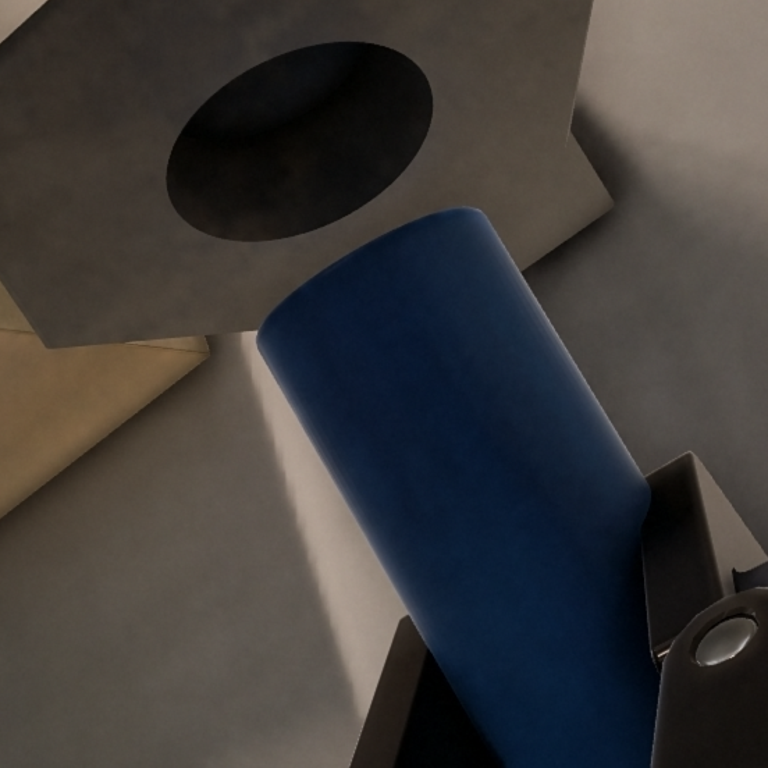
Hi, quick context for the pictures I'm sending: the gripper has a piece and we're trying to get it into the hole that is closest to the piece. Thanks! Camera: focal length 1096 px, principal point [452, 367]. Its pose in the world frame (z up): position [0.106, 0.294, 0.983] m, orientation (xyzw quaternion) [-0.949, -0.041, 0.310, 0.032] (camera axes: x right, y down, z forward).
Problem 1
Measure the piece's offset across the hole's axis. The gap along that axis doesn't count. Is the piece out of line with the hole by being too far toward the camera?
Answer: No
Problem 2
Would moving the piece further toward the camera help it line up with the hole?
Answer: Yes
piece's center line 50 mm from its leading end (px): [604, 678]
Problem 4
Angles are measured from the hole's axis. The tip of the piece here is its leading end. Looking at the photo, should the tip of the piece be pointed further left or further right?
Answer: It should be pointed further right.
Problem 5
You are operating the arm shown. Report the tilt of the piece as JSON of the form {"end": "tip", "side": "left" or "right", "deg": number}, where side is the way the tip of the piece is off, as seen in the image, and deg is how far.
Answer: {"end": "tip", "side": "left", "deg": 4}
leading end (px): [367, 274]
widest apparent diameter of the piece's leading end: 264 px
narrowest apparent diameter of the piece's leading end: 56 px
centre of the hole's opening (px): [304, 150]
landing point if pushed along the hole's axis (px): [322, 183]
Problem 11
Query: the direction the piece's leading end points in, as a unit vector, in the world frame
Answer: [-0.52, 0.81, 0.29]
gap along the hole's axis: 13.4 mm
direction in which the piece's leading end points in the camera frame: [-0.51, -0.86, 0.10]
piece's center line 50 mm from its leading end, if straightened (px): [581, 702]
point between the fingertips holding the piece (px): [592, 608]
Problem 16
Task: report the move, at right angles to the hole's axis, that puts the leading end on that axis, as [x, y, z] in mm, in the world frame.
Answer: [2.7, 2.1, 6.0]
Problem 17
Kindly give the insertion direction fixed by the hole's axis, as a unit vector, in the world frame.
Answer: [-0.62, 0.79, 0.00]
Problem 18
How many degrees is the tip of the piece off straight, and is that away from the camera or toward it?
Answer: 17°, toward the camera
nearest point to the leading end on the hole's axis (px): [352, 246]
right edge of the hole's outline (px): [431, 88]
